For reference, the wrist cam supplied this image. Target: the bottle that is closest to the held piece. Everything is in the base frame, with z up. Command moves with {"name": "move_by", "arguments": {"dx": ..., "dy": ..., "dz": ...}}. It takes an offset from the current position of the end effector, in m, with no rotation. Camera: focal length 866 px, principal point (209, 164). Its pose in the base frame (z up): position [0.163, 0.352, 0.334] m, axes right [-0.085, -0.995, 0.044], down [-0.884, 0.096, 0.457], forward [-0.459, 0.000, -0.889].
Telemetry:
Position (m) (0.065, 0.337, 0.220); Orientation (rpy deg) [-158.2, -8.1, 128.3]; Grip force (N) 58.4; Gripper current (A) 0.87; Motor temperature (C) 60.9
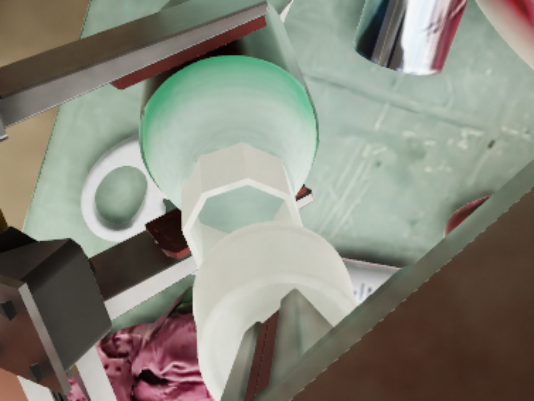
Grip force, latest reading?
58.4 N
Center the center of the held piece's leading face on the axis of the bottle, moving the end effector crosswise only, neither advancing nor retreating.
{"name": "move_by", "arguments": {"dx": 0.005, "dy": 0.004, "dz": 0.000}}
